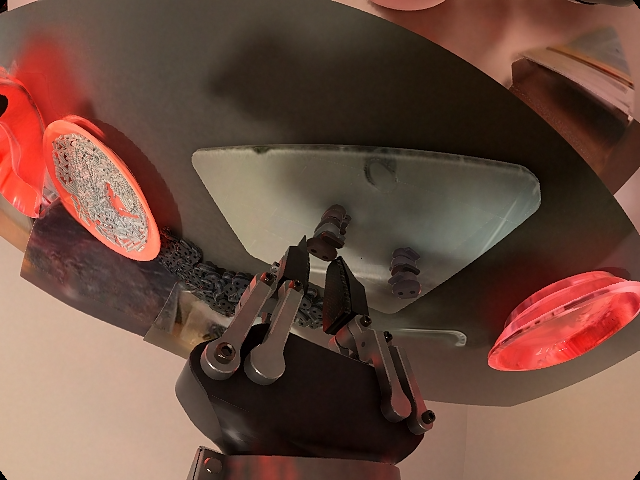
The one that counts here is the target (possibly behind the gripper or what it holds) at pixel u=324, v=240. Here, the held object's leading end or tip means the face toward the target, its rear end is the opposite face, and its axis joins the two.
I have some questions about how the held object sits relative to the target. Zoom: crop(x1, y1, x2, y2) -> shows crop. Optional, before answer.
crop(260, 190, 360, 290)
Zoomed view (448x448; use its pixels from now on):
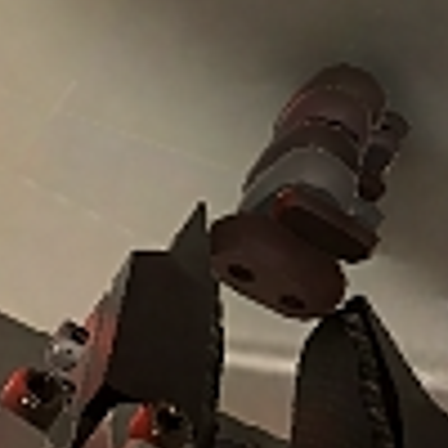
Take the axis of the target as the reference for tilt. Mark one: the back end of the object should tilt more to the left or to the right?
right
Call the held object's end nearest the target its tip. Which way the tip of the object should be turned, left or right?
It should be turned to the left.
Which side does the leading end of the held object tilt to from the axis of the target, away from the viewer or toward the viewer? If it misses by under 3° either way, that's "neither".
Toward
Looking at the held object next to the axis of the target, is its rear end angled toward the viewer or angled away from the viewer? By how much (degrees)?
12.4° away
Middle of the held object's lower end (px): (281, 246)
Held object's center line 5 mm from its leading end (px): (271, 275)
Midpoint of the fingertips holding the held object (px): (270, 259)
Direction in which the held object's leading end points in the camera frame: [0.31, -0.81, 0.49]
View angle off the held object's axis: 61.2°
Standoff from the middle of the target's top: 2 mm
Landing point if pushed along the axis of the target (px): (285, 234)
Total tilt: 13.2°
